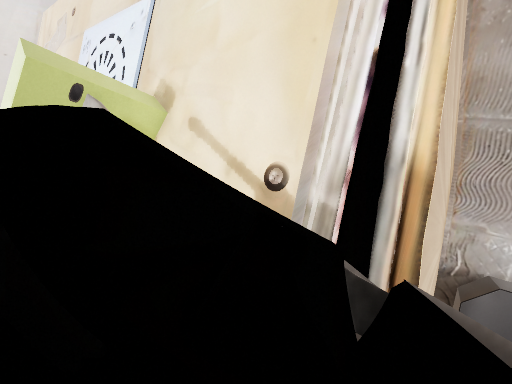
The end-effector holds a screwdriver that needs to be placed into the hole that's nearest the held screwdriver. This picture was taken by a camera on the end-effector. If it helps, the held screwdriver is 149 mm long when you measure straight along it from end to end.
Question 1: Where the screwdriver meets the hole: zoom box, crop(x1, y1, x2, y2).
crop(30, 40, 130, 140)
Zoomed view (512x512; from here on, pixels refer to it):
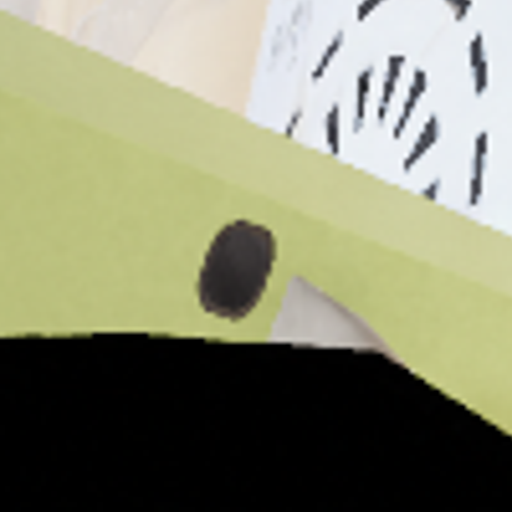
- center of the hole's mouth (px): (236, 270)
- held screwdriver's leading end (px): (284, 309)
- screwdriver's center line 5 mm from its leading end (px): (312, 332)
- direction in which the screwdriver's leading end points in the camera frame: [-0.75, -0.56, 0.35]
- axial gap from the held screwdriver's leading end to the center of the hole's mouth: 0.024 m
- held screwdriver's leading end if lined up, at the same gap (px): (287, 375)
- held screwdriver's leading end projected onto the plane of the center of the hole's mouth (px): (232, 207)

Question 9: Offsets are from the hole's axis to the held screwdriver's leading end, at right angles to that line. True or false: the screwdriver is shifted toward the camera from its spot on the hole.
True

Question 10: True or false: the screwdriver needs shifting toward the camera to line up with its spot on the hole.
False

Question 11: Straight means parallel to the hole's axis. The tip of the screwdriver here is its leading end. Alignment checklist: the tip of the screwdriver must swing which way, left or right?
right

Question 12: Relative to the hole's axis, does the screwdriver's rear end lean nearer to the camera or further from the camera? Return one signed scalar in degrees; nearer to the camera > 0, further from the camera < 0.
-4.5
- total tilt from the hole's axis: 14.5°
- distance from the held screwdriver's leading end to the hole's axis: 0.007 m
